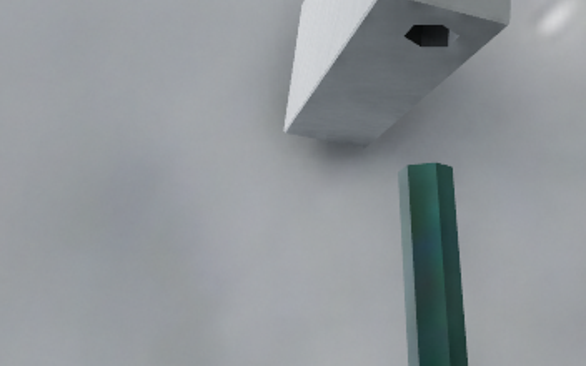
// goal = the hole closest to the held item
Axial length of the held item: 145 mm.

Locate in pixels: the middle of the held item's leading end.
[425, 169]

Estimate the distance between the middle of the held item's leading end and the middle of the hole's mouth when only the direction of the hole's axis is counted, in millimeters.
21 mm

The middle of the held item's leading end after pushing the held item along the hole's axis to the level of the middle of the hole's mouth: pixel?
[434, 37]

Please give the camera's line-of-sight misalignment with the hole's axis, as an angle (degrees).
63.2°

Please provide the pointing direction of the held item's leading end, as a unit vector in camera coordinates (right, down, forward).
[-0.06, -0.95, 0.31]

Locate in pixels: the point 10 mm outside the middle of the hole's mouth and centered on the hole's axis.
[427, 96]

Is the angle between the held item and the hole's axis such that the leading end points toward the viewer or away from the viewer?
Toward

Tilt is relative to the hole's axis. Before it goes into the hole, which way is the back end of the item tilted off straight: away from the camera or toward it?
The back end is tilted 2.0° away from the camera.

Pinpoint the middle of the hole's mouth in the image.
[431, 36]

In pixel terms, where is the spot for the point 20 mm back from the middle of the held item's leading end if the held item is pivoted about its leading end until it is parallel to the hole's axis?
[415, 312]

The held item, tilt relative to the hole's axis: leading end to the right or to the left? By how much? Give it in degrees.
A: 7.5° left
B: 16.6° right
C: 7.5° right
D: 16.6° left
A

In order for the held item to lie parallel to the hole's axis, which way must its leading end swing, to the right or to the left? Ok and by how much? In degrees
Right, 7.5°

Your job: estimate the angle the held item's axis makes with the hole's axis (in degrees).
7.8°
